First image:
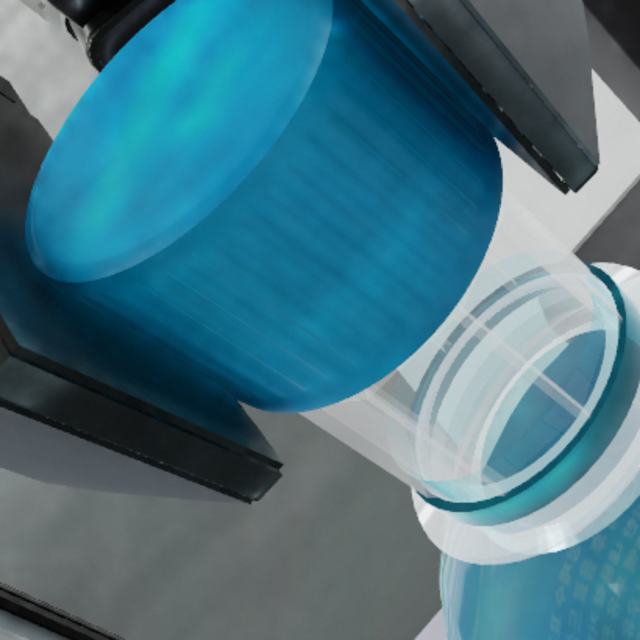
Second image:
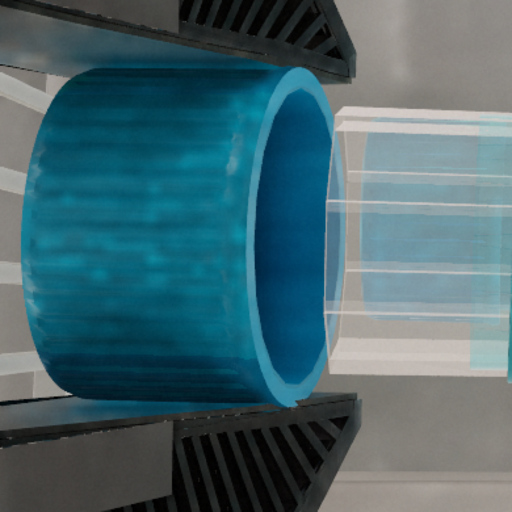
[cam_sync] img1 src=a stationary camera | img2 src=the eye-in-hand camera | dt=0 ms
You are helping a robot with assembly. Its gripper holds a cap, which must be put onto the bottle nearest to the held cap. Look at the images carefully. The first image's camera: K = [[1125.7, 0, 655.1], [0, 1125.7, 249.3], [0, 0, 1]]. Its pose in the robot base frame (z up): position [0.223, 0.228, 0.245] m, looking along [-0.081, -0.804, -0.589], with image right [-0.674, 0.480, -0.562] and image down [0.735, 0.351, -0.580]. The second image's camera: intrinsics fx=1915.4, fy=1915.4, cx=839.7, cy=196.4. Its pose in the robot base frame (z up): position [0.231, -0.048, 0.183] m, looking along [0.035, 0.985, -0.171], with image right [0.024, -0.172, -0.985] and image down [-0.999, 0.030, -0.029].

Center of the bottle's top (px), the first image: (387, 279)
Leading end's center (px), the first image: (352, 245)
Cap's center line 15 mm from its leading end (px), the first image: (224, 144)
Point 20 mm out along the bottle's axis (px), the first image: (199, 129)
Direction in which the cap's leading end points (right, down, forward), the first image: [0.46, 0.52, 0.72]
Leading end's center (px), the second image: (301, 237)
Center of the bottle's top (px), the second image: (336, 238)
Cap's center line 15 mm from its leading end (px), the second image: (140, 235)
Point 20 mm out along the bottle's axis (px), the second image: (115, 232)
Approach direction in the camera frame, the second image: [0.98, 0.03, 0.17]
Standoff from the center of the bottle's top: 2.8 mm
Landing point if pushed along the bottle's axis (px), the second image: (333, 238)
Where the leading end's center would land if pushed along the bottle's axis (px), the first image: (375, 264)
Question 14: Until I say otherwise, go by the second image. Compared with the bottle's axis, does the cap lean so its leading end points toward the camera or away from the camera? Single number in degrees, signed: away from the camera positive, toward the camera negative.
-10
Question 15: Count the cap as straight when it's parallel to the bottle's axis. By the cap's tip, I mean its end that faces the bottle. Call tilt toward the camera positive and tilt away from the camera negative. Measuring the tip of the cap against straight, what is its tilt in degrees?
+10°
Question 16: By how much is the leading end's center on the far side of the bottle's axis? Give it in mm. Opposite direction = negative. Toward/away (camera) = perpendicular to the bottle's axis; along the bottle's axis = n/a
-3.5
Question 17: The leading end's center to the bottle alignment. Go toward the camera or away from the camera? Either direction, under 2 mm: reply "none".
Away
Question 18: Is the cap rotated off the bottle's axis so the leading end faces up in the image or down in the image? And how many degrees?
Up, 1°
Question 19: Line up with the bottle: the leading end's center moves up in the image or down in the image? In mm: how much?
0.0 mm
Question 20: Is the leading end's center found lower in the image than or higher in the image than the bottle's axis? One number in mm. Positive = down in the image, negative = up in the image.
0.0
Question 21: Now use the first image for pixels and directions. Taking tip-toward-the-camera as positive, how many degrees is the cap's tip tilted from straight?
-10 degrees
